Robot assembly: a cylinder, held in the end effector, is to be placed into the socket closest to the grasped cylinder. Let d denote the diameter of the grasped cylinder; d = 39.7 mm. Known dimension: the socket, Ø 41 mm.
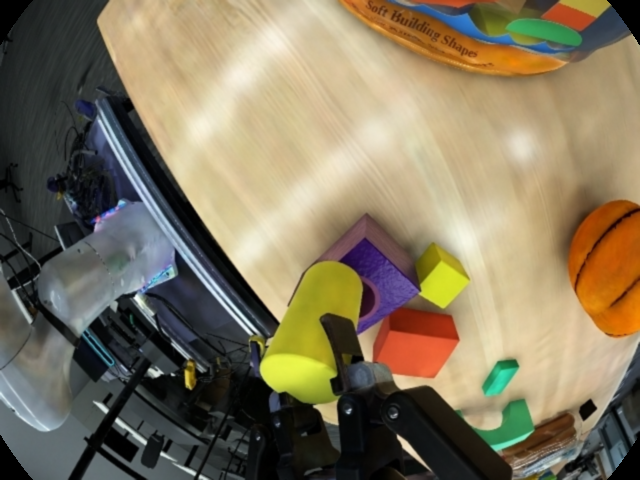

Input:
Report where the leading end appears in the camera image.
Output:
(332, 286)
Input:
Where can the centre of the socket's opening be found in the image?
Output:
(348, 299)
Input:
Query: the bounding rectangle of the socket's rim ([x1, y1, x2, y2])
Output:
[323, 277, 375, 319]
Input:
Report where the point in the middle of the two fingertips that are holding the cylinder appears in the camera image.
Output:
(310, 329)
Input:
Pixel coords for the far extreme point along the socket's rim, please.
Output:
(344, 318)
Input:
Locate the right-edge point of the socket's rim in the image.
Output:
(374, 304)
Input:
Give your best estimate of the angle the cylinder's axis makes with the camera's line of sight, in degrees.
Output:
37°
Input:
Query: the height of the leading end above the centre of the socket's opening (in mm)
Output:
21 mm
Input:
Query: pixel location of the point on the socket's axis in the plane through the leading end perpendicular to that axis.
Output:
(346, 317)
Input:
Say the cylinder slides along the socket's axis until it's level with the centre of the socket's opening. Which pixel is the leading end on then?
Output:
(336, 269)
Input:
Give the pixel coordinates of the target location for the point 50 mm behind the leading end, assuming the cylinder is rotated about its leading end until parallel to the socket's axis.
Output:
(318, 341)
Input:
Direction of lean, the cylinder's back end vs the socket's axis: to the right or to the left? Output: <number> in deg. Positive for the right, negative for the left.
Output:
-2
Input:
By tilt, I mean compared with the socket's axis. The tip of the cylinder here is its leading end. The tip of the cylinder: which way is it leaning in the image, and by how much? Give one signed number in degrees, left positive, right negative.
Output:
-2°
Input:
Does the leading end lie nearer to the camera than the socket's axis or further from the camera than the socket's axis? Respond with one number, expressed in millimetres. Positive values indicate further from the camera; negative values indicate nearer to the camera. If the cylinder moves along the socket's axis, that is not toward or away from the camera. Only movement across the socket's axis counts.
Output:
-25
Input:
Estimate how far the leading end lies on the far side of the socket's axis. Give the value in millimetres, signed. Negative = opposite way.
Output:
-25
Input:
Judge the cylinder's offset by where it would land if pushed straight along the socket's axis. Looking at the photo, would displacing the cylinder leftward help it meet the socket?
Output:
No
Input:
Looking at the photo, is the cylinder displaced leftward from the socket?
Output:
Yes
